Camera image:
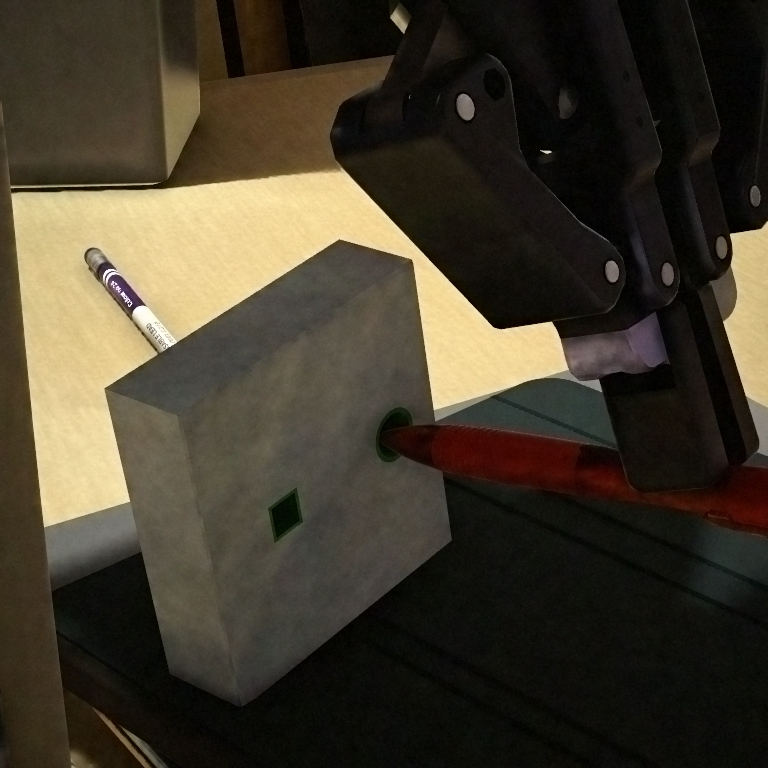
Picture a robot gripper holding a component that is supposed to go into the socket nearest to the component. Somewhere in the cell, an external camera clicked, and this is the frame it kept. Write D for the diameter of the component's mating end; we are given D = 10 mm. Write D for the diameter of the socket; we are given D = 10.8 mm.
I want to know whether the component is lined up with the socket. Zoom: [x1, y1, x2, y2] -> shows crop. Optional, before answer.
[270, 330, 530, 590]
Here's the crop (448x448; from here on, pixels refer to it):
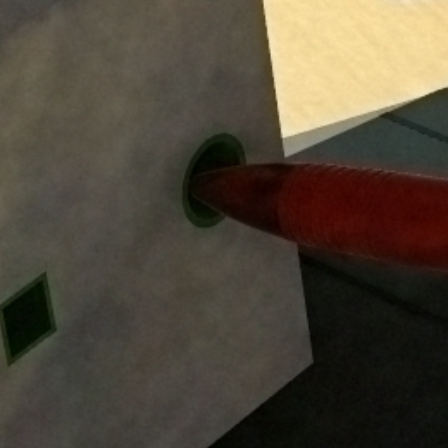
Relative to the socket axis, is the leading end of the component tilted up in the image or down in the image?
down
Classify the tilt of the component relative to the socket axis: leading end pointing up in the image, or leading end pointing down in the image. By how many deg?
down, 8°
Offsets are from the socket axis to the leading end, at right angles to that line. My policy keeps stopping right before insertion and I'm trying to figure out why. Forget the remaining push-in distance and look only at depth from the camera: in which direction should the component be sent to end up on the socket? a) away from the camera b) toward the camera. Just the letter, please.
a
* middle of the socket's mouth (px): (214, 180)
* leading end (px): (194, 185)
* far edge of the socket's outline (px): (236, 188)
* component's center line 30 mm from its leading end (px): (378, 214)
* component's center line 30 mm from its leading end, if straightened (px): (371, 247)
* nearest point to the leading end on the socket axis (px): (230, 186)
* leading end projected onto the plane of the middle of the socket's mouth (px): (178, 179)
